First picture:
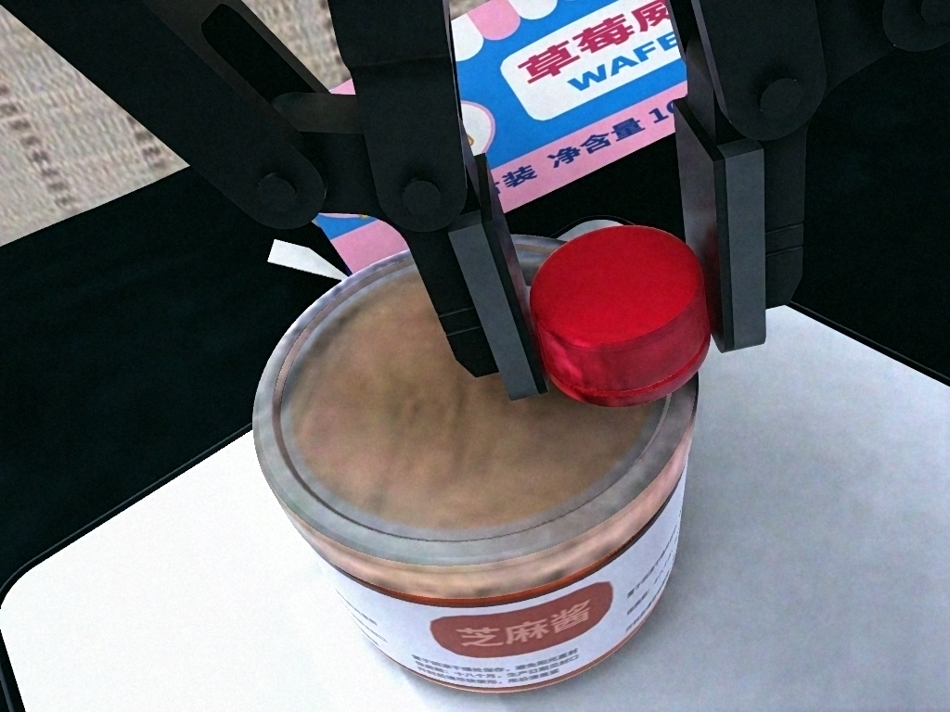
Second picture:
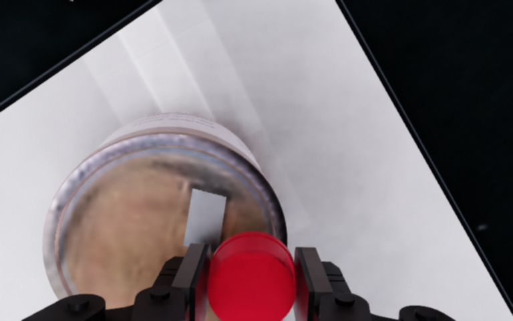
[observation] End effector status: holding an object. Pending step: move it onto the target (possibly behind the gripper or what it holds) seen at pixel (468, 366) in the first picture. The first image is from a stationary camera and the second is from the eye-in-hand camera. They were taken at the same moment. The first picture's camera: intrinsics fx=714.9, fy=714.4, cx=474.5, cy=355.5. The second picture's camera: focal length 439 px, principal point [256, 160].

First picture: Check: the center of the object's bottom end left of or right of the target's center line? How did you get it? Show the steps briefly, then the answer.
Leading end at [623, 340], target at [468, 366]
Gap along the axis ≈ 6.6 mm
Pushed straight on, it lands at [623, 365]
Its miss has a component of 154.1 px right
Scale that way ≈ 5.27 px/mm
Offset = 154.1 / 5.27 = 29.2 mm
=> Right
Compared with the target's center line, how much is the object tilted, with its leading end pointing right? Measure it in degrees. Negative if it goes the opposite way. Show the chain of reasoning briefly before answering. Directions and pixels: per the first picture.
Leading end at [623, 340]
10 mm back along its center line: [616, 300]
If it were straight, that would be at [624, 298]
The difference has a component of 8.5 px left
At about 5.95 px/mm, that's 8.5 / 5.95 = 1.4 mm
Its tail end leans asin(1.4 / 10) = 8° that way, so its leading end points right
=> 8
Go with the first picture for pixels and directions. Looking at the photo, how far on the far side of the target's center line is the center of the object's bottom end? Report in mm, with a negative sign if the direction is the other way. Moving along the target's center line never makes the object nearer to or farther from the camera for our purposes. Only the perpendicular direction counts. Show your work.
The first picture: leading end at [623, 340], target at [468, 366]
The second picture: leading end at [252, 271], target at [169, 250]
Let g be the gap along the axis, d the offset away from the first picture's camera, and s the offset to the right in the first picture
s ≈ 29.2 mm
In the first picture it looks -1.2 mm out along the axis: 0.7 g + 0.71 d - 0.11 s = -1.2
In the second picture it looks 4.5 mm out along the axis: 0.44 g - 0.9 d - 0.06 s = 4.5
Solving: g = 6.6 mm, d = -3.7 mm
=> -3.7
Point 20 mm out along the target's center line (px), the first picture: [452, 288]
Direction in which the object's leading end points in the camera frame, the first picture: [0.28, 0.67, 0.69]
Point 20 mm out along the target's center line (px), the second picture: [166, 279]
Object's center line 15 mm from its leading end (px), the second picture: [251, 294]
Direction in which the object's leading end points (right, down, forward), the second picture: [0.01, -0.25, 0.97]
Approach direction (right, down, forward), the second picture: [-0.13, -0.25, 0.96]
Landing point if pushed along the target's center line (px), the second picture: [249, 262]
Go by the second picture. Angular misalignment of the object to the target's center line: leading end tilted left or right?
Right
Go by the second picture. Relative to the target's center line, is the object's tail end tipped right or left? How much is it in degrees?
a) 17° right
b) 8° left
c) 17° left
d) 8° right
b
